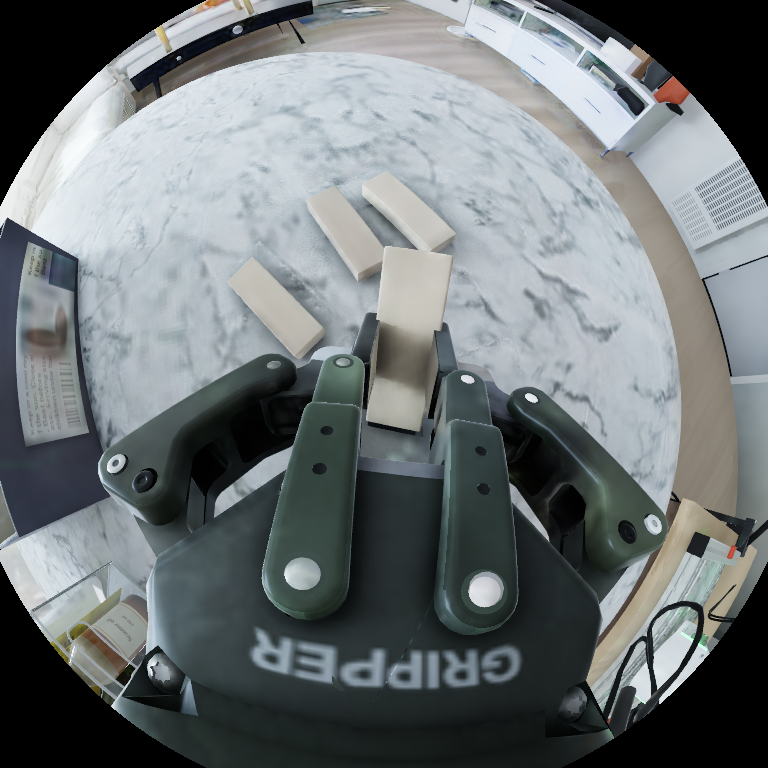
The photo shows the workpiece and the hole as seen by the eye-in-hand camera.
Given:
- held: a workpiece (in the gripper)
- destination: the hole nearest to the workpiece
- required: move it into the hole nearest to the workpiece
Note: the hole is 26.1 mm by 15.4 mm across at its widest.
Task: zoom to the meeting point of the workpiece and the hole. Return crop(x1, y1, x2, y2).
crop(260, 230, 550, 520)
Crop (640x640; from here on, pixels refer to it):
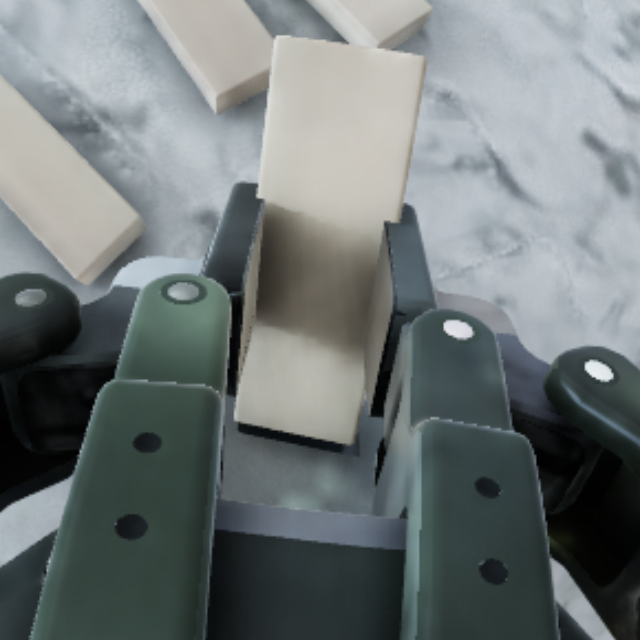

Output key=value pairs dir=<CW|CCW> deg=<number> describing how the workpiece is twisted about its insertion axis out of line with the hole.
dir=CW deg=9

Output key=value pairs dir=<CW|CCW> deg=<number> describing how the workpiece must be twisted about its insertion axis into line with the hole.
dir=CCW deg=9
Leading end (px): [298, 416]
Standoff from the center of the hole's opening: 1.7 mm
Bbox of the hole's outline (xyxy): [236, 391, 360, 457]
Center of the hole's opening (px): [300, 423]
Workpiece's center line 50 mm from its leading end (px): [334, 184]
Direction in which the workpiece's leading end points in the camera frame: [-0.11, 0.88, 0.45]

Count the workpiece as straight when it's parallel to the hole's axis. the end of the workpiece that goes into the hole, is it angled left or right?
right

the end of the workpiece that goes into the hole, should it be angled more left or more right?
left
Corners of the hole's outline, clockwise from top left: [243, 391], [356, 415], [360, 457], [236, 432]

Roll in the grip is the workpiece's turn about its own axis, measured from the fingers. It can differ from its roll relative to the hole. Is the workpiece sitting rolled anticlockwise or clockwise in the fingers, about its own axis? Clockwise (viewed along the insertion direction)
Clockwise
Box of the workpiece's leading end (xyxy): [232, 387, 360, 447]
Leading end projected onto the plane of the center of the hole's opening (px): [296, 422]

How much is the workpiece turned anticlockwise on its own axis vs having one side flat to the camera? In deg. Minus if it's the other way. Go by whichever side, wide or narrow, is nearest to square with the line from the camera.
-5

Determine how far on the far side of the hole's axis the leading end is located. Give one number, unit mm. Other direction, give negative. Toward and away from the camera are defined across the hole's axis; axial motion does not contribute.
-0.2
